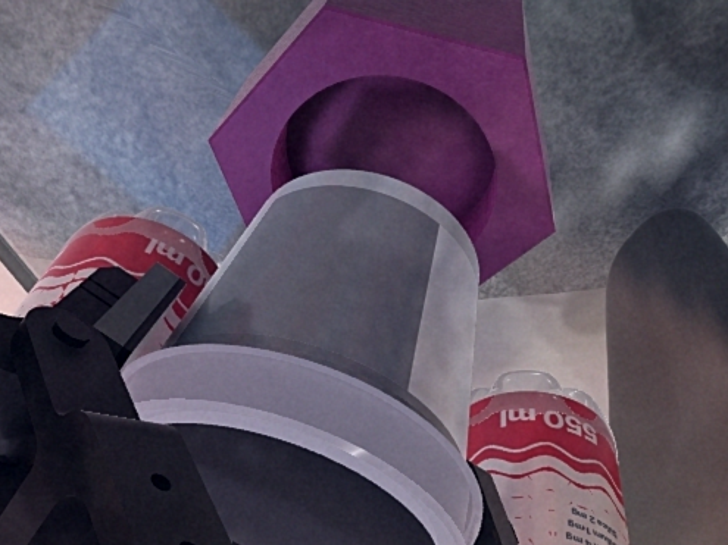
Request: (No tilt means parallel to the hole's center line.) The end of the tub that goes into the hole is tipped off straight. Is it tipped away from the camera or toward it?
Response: toward
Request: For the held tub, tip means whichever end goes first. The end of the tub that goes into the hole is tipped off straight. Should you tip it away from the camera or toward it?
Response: away
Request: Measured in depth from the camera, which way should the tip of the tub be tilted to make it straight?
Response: Away from the camera
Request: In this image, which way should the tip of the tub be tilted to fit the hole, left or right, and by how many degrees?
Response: Left, 5 degrees
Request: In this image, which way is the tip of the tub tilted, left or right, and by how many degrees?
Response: Right, 5 degrees
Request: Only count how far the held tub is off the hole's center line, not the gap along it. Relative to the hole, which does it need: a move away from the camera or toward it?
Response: away
